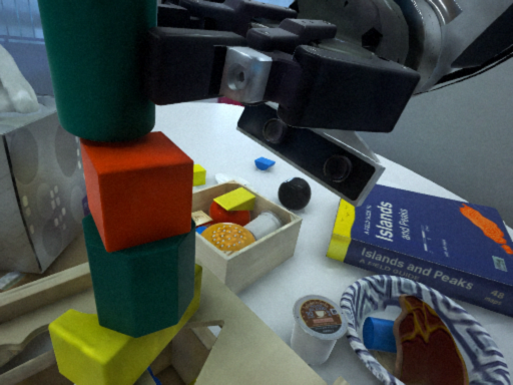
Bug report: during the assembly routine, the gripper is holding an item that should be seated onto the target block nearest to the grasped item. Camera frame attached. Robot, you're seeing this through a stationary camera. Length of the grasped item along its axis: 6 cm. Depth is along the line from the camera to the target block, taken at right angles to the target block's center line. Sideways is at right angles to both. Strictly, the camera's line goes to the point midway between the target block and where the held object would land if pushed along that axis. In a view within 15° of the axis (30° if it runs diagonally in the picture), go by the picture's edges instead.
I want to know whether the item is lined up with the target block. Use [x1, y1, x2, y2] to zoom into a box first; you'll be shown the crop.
[0, 0, 290, 290]
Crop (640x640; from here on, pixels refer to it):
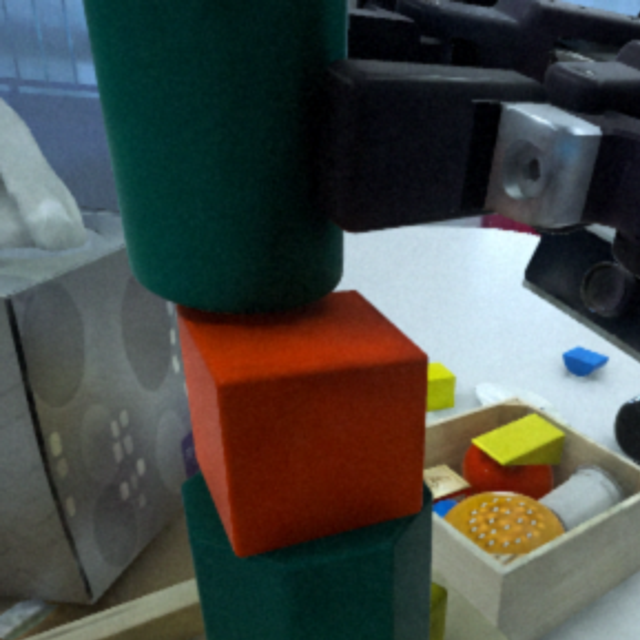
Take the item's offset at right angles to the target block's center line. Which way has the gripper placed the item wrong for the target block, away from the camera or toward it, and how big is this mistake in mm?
Away from the camera, 15.3 mm.
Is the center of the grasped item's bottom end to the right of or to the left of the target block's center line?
Left
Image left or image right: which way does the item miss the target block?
Image left
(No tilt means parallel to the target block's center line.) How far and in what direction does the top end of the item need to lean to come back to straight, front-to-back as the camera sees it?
9.2° away from the camera
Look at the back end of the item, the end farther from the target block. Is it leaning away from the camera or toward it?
Toward it
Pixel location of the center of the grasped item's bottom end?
[242, 269]
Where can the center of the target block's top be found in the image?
[299, 325]
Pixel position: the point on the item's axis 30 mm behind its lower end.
[226, 65]
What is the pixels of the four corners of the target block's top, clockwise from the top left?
[172, 298], [357, 287], [432, 353], [216, 379]
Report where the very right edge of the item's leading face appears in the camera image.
[343, 272]
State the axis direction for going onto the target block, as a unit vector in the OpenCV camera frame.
[-0.14, 0.87, 0.47]
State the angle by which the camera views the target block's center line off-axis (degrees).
68.7°
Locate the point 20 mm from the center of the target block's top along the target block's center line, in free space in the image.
[293, 186]
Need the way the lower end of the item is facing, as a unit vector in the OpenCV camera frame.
[-0.20, 0.79, 0.58]
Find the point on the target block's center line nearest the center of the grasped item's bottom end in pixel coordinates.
[298, 302]
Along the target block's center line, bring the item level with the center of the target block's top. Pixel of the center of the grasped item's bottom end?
[244, 290]
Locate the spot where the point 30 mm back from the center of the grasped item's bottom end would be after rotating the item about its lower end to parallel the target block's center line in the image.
[225, 59]
